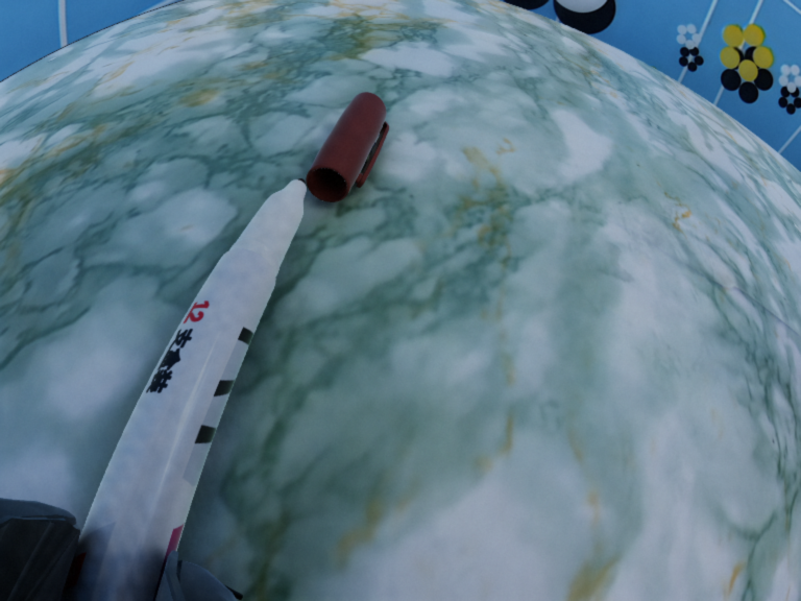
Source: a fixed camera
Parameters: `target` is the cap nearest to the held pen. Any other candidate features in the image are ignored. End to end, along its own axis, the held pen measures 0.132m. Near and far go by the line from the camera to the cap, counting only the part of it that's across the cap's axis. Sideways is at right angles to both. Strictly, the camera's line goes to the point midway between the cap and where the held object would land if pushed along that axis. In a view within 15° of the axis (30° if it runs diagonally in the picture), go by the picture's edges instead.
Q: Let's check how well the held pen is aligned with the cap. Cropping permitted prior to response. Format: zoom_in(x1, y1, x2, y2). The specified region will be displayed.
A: zoom_in(190, 40, 390, 240)
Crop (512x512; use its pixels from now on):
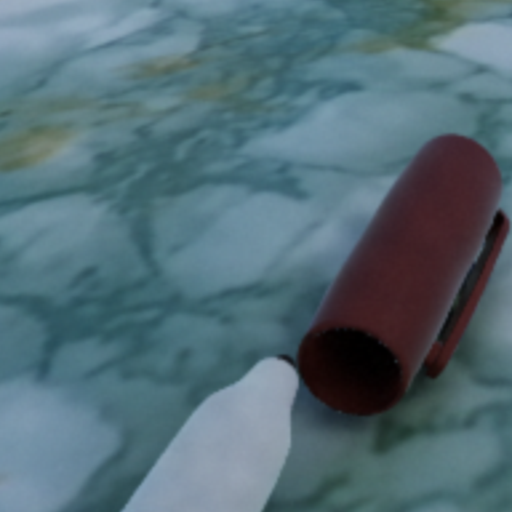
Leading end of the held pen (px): (287, 360)
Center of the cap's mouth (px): (350, 371)
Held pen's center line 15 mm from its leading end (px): (232, 448)
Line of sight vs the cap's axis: 41°
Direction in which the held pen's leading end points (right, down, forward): [0.08, -0.68, 0.73]
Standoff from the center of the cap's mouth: 3.1 mm
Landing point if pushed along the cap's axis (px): (299, 340)
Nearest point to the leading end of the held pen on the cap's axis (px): (340, 392)
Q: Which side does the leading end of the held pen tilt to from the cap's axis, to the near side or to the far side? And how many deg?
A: Far side, 10°
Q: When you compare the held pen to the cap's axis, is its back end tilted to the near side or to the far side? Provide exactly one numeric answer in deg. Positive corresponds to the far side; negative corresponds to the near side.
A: -10
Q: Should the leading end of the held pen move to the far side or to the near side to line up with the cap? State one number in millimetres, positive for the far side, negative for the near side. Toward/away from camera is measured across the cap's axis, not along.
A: +0.3
